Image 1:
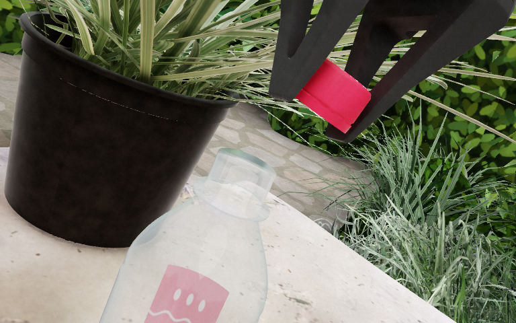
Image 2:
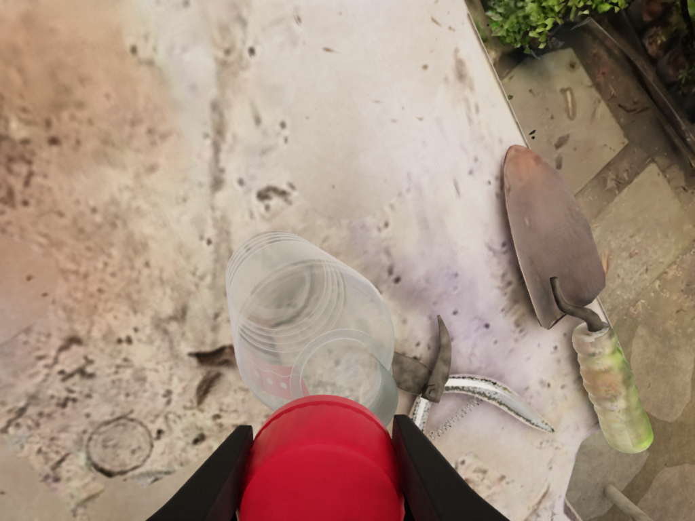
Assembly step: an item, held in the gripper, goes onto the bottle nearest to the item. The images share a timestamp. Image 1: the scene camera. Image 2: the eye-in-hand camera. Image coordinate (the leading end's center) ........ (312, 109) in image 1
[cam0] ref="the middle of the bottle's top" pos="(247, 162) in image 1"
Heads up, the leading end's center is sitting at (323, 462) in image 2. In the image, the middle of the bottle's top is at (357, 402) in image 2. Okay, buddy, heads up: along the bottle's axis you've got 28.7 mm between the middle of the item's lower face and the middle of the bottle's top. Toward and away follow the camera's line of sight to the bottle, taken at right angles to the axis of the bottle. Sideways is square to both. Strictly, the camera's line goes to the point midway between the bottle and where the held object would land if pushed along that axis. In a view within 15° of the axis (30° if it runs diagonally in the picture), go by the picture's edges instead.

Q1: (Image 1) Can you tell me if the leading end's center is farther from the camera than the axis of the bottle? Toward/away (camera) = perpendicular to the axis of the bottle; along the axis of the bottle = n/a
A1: Yes
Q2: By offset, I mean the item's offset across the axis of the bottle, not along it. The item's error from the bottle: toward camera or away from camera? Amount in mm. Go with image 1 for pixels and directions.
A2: Away from camera, 6.8 mm.
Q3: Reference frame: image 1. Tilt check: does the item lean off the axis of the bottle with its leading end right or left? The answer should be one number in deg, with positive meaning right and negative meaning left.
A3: -12
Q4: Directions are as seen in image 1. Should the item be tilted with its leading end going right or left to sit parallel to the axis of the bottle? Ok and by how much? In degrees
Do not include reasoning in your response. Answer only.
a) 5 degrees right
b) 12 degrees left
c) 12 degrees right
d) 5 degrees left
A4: c
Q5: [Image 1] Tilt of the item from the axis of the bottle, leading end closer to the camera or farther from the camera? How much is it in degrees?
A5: Closer, 8 degrees
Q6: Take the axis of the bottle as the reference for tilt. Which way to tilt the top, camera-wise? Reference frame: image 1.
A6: Toward the camera.
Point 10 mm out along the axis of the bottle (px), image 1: (257, 140)
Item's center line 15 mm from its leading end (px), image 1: (335, 77)
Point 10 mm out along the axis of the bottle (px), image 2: (367, 418)
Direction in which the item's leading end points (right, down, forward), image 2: [-0.02, -0.17, 0.98]
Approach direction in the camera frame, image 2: [-0.26, -0.15, 0.95]
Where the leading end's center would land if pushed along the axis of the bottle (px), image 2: (300, 405)
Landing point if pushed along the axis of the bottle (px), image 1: (282, 173)
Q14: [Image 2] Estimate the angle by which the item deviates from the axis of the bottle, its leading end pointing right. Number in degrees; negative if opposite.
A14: 13
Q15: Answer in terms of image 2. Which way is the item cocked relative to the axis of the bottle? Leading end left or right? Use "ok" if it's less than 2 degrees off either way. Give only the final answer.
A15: Right
